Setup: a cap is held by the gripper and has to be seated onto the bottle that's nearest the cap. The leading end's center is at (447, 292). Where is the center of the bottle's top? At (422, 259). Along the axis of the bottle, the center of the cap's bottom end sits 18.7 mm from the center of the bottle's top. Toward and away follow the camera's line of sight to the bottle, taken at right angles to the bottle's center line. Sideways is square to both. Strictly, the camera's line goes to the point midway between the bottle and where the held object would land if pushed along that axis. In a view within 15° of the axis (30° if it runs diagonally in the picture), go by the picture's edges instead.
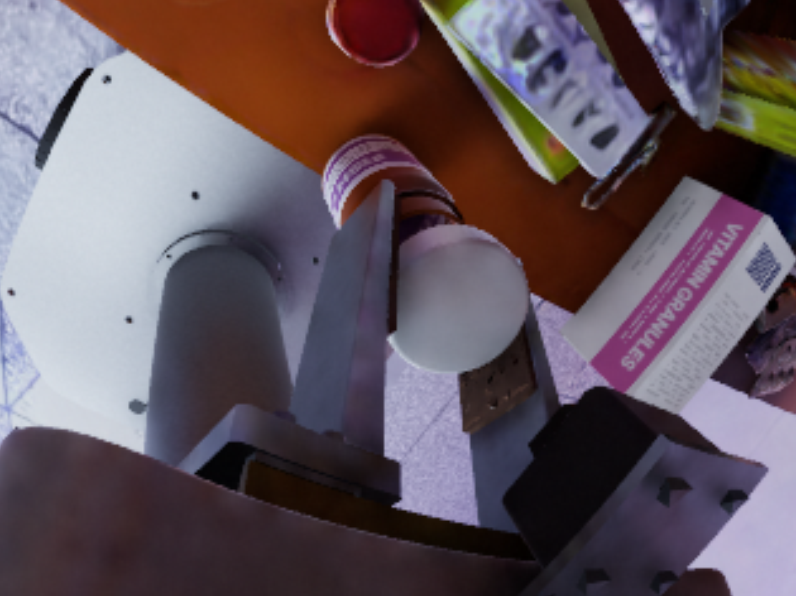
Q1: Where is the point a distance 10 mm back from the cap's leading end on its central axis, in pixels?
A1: (459, 309)

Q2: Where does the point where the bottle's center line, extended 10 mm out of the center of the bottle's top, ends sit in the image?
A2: (434, 276)

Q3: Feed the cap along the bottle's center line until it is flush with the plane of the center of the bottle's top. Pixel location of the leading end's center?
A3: (423, 258)

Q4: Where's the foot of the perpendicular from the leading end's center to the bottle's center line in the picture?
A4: (445, 292)

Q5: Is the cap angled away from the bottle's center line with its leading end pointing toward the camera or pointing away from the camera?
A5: away

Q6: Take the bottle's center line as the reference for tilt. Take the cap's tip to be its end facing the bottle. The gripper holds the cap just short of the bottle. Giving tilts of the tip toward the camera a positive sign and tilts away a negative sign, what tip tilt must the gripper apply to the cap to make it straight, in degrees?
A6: +7°
